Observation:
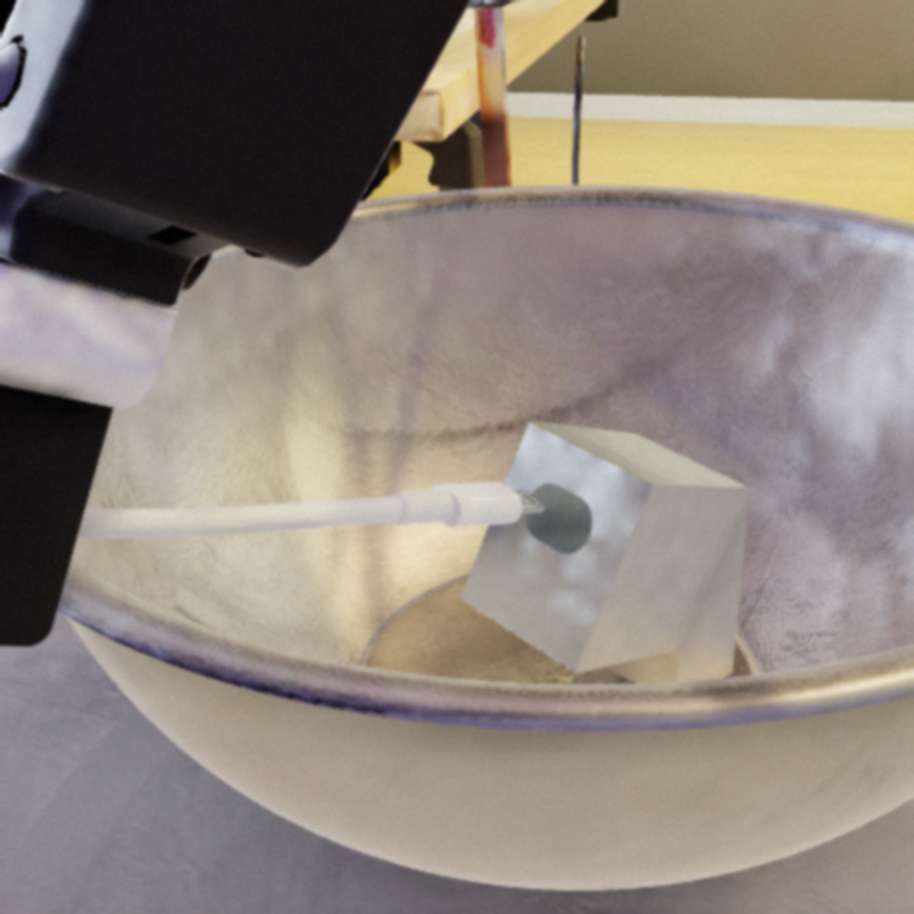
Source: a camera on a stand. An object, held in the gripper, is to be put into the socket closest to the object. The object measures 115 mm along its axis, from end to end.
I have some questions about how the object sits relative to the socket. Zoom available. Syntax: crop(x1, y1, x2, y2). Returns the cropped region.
crop(380, 360, 680, 660)
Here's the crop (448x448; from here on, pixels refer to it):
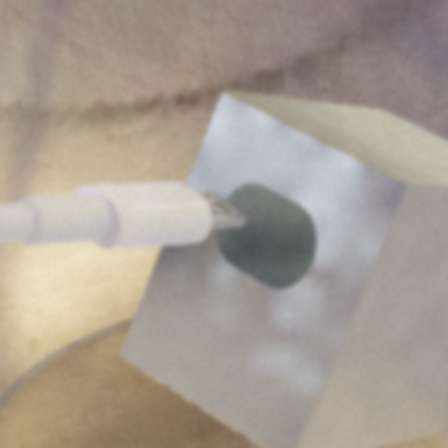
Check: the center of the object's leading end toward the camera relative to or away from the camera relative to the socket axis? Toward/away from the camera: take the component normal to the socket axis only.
Away
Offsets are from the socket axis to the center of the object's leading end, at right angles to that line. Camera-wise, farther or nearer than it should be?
Farther
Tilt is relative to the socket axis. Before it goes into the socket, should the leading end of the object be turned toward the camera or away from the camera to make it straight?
away
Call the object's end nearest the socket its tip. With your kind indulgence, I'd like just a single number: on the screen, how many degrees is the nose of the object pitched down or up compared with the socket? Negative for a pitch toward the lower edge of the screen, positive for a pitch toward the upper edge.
+2°
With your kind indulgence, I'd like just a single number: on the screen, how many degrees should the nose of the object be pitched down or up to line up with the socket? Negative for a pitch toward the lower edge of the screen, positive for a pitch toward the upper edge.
-2°
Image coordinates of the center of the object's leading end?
[230, 209]
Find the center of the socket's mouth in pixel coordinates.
[265, 235]
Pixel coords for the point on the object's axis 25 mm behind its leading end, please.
[51, 216]
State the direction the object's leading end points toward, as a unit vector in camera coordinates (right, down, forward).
[0.77, -0.01, 0.63]
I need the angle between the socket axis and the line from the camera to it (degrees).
31°
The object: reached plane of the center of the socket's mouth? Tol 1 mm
Yes
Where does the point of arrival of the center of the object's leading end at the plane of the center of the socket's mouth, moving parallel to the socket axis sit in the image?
[233, 209]
